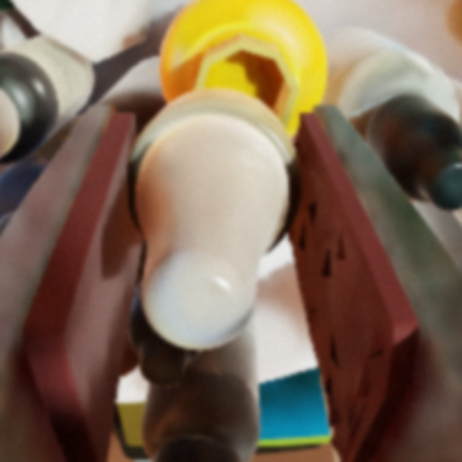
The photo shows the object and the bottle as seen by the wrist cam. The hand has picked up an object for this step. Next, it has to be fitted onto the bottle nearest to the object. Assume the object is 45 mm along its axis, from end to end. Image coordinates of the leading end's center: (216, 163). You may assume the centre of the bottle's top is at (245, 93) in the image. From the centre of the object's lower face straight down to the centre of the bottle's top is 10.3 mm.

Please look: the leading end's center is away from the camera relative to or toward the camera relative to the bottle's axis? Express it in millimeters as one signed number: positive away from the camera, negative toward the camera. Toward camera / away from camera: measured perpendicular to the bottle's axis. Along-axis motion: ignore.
+8.3

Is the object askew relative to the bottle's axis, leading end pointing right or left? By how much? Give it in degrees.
0°
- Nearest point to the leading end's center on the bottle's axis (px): (246, 110)
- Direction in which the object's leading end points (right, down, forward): [0.03, -0.18, 0.98]
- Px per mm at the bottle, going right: 6.1
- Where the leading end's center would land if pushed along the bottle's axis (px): (218, 141)
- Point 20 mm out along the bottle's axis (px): (248, 130)

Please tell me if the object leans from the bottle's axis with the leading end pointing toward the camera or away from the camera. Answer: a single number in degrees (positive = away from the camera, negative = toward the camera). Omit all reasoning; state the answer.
+9
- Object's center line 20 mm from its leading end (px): (211, 199)
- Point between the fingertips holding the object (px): (213, 178)

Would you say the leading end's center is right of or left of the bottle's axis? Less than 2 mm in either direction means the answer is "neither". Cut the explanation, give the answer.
Left

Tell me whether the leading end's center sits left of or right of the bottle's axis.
Left
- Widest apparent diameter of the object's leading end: 150 px
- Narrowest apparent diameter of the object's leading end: 146 px
